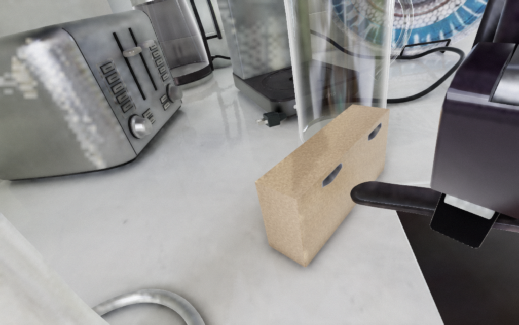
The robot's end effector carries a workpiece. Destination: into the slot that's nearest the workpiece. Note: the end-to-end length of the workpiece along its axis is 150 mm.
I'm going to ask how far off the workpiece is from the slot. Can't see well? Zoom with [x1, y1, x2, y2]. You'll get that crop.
[250, 105, 470, 325]
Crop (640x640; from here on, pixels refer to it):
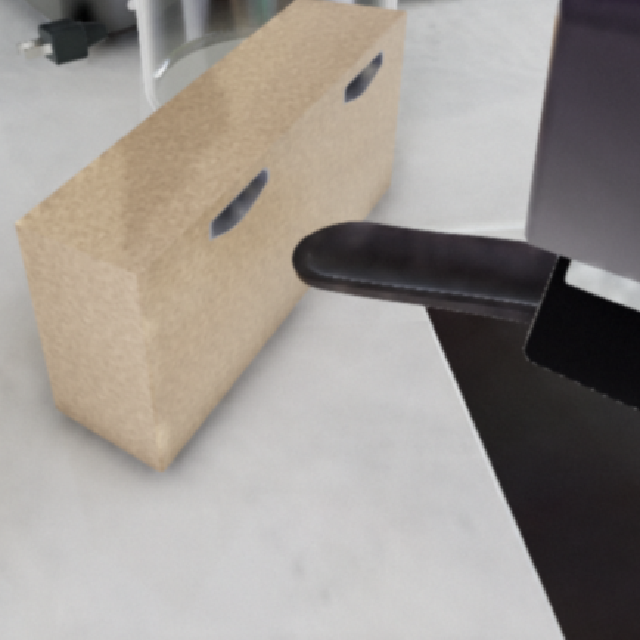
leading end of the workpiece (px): (299, 247)
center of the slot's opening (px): (240, 206)
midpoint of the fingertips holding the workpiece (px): (613, 330)
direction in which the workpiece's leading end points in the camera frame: [-0.66, -0.09, 0.74]
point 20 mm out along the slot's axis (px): (313, 229)
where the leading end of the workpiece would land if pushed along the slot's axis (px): (221, 220)

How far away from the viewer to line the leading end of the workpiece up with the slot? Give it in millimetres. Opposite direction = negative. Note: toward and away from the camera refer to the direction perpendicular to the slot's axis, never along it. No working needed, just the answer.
9

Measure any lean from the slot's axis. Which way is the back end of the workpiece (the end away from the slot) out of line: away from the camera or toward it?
Toward it

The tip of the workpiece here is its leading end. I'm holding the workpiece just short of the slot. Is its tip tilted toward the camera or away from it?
Away from the camera.

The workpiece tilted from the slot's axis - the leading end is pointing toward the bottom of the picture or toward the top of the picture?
down

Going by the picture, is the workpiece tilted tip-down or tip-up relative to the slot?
tip-down
